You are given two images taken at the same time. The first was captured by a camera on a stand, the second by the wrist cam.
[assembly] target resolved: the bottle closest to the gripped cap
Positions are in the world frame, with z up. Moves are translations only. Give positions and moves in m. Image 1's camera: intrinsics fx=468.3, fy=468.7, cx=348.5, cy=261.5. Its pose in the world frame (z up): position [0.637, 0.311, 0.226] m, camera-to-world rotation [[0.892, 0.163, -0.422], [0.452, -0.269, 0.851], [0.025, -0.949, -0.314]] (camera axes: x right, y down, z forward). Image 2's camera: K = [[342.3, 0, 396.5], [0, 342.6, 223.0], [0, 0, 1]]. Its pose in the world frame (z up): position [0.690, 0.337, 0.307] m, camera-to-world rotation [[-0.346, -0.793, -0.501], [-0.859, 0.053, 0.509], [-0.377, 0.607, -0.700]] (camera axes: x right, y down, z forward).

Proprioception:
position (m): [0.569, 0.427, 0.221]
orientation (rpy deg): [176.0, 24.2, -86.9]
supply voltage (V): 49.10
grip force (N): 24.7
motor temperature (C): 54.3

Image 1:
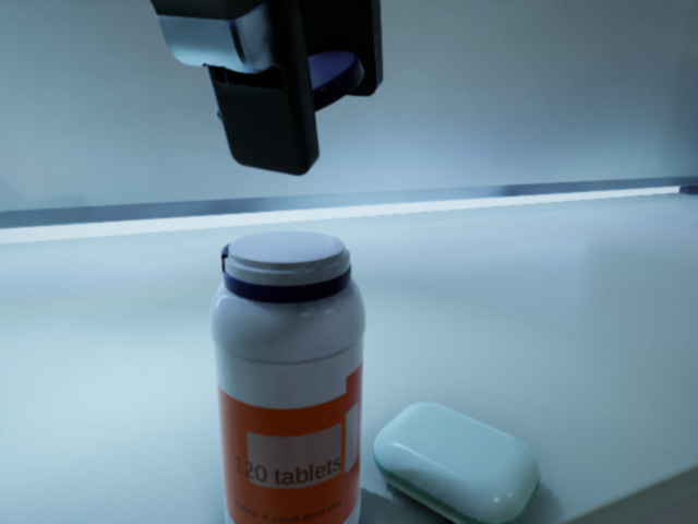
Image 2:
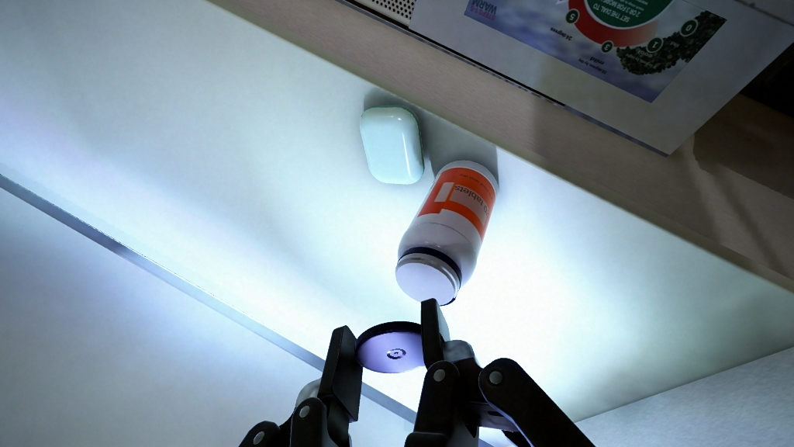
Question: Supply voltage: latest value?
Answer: 49.10 V

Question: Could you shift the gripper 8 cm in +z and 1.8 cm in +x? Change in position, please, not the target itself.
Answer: [0.018, 0.000, 0.080]

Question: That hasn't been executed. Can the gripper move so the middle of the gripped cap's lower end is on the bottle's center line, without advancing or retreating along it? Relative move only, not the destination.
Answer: [-0.004, 0.002, 0.000]
